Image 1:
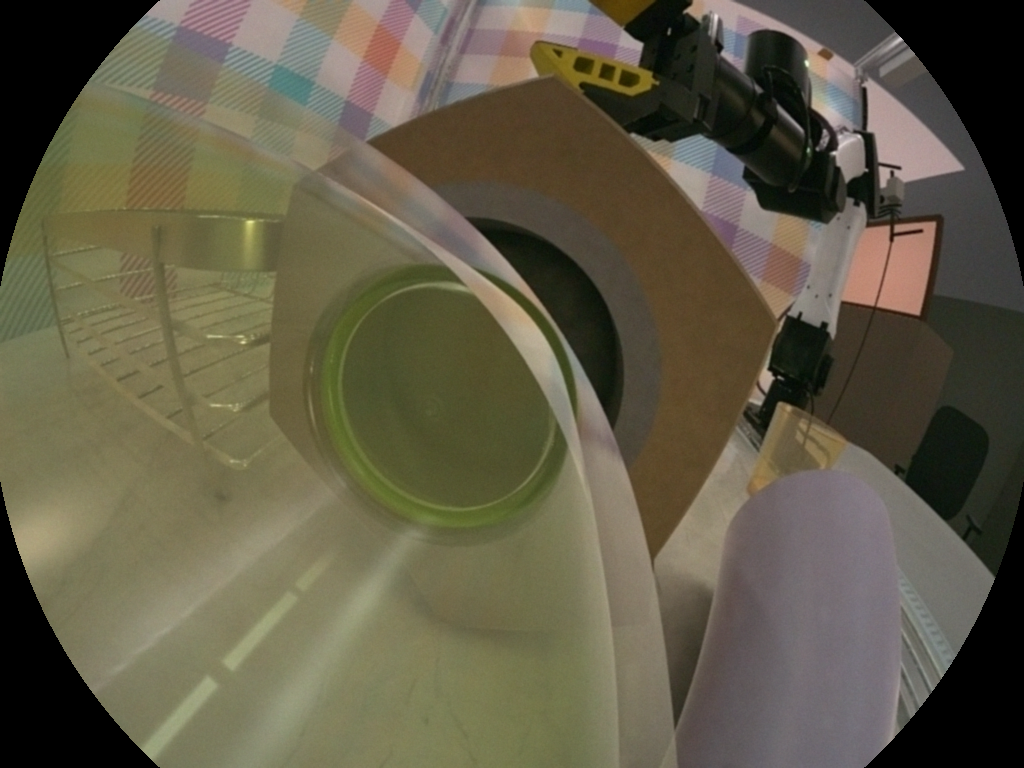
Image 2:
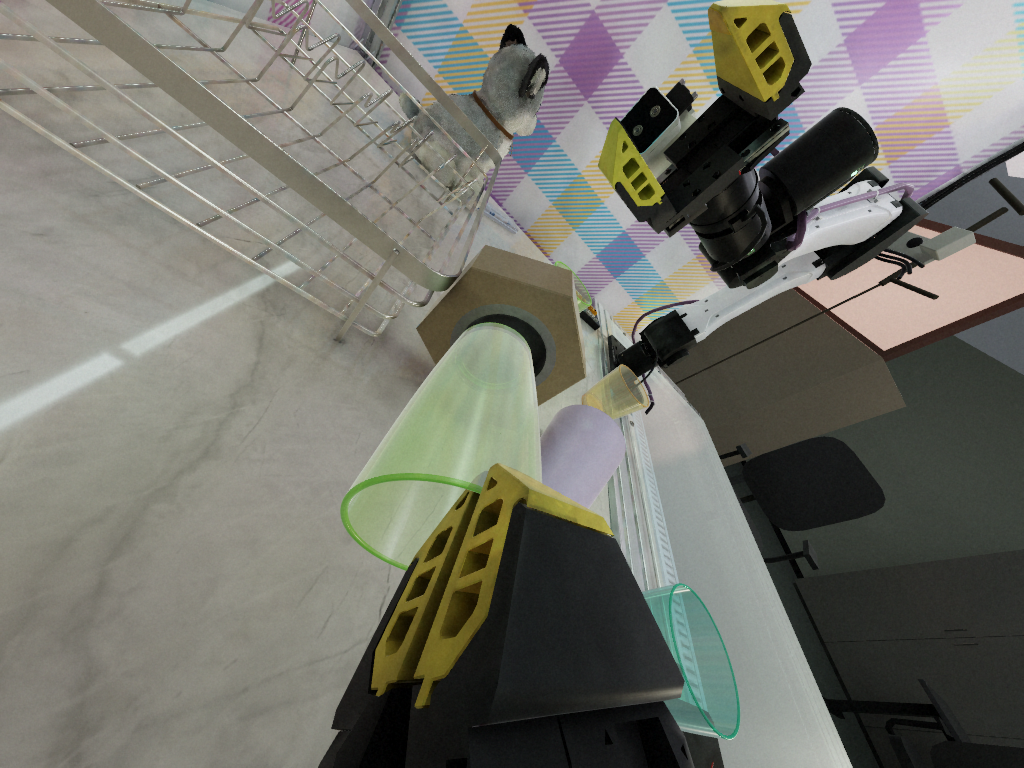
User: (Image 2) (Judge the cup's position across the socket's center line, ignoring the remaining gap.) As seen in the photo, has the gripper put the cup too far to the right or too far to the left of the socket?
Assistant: It has put it too far to the left.

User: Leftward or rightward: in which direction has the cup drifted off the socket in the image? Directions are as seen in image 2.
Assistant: Leftward

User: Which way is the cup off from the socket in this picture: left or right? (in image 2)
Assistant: left

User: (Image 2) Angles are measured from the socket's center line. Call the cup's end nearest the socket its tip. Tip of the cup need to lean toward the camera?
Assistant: Yes

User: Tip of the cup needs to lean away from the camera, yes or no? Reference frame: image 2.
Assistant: No

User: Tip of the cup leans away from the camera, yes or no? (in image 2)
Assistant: Yes

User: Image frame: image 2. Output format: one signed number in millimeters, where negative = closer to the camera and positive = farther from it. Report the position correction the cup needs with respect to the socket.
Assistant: -4

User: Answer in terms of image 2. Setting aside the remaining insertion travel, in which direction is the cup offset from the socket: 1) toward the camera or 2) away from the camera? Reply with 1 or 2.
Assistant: 2

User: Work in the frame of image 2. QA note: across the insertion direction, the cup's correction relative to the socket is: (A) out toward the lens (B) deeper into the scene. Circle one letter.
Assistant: A
